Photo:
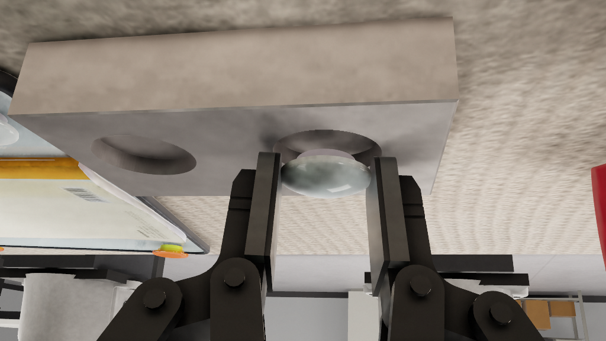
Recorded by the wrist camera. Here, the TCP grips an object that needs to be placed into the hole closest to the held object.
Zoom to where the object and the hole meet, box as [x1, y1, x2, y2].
[230, 80, 430, 280]
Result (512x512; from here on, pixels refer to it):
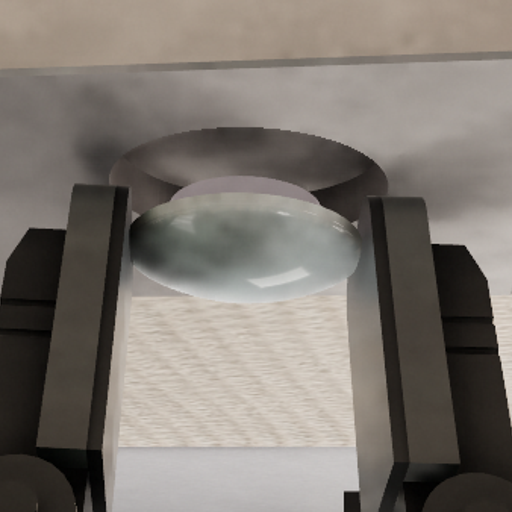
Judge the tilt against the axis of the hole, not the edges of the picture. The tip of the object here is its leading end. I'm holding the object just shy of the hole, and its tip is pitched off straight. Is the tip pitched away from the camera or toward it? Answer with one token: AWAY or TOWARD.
AWAY
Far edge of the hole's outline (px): (246, 238)
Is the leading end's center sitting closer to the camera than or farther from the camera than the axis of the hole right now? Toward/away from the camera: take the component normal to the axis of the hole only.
Farther
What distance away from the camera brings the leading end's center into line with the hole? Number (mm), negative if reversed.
-0.8
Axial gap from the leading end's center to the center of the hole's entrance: 2.7 mm
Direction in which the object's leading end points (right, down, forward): [0.05, -0.91, 0.41]
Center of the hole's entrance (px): (247, 188)
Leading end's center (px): (244, 210)
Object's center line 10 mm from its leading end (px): (242, 284)
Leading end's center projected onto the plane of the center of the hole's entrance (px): (245, 191)
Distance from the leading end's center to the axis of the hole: 0.8 mm
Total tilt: 3°
